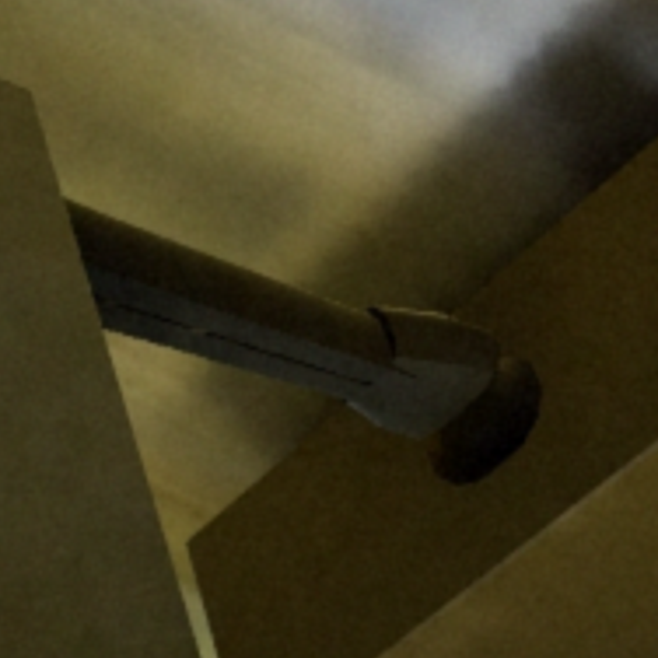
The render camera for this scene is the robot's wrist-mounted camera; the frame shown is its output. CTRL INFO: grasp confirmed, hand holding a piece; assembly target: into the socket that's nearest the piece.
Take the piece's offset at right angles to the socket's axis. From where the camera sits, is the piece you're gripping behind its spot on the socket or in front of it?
In front
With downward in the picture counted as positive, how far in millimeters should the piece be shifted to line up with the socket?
+2.2 mm
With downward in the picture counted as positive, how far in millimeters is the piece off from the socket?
-2.2 mm
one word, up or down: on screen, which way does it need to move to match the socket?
down
